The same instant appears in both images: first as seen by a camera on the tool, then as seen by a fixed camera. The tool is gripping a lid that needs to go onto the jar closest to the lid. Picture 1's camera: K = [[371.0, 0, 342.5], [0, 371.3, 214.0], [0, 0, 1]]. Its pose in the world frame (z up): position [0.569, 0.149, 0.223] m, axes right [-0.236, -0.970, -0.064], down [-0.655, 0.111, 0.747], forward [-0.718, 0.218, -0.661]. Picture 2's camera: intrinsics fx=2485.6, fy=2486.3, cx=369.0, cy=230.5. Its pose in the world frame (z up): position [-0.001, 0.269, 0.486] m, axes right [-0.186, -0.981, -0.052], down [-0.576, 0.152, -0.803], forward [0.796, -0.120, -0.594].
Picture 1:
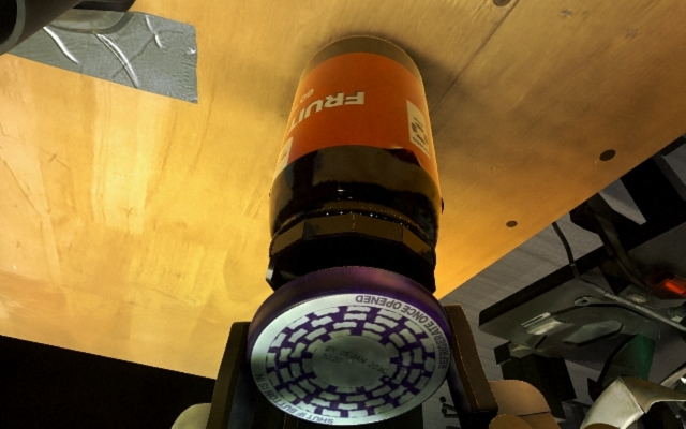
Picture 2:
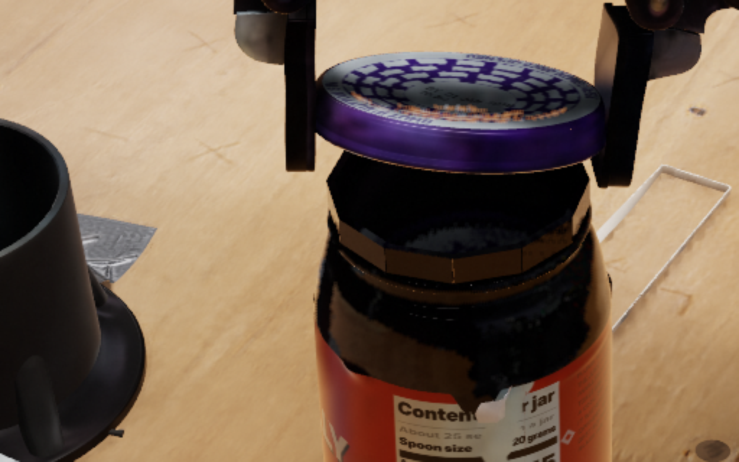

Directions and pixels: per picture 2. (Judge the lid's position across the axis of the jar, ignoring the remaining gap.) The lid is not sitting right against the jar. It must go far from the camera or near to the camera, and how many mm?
Far from the camera, by 6.6 mm.
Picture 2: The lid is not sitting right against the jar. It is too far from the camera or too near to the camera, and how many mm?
Too near to the camera, by 6.6 mm.
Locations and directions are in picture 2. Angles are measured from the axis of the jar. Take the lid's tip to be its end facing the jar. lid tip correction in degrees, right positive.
6
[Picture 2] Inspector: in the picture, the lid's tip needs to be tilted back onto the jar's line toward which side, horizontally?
Right
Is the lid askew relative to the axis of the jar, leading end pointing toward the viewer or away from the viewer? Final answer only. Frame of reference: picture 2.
toward
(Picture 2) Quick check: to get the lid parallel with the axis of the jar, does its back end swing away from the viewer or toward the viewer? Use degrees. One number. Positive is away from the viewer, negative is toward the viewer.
-18
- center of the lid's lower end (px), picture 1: [349, 344]
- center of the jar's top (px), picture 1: [350, 285]
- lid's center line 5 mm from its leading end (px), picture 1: [350, 356]
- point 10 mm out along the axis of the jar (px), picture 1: [349, 311]
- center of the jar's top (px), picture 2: [458, 179]
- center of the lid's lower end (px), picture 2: [458, 128]
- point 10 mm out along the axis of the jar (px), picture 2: [456, 143]
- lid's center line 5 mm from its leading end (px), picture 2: [459, 107]
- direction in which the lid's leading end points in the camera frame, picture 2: [-0.06, 0.94, 0.33]
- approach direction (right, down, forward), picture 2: [0.05, 0.80, 0.59]
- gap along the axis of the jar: 18.6 mm
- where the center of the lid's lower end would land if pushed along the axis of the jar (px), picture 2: [460, 195]
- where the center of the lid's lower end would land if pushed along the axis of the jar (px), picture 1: [352, 294]
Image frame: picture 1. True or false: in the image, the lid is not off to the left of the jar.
True
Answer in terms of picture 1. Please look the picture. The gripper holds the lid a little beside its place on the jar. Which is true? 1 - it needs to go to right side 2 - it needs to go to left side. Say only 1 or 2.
2
